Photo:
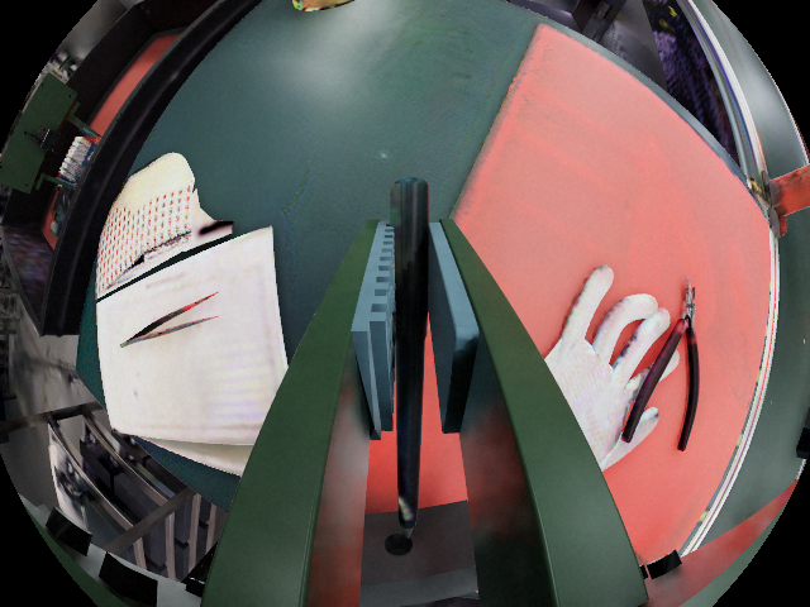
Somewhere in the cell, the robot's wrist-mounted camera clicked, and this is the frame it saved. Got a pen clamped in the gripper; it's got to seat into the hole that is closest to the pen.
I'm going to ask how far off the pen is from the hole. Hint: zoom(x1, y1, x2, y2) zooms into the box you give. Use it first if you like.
zoom(340, 477, 470, 607)
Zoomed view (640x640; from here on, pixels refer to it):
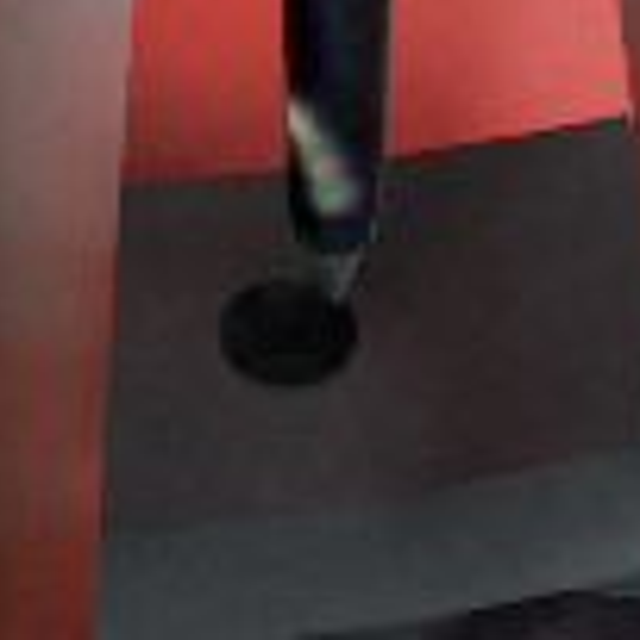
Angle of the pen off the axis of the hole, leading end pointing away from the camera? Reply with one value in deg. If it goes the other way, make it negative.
1
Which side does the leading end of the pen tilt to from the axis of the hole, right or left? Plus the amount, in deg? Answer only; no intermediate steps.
0°
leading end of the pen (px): (333, 297)
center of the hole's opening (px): (287, 332)
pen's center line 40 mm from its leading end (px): (336, 46)
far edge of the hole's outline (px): (287, 278)
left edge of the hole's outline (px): (215, 331)
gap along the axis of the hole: 2.7 mm
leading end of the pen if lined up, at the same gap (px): (286, 319)
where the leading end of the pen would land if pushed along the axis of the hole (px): (332, 310)
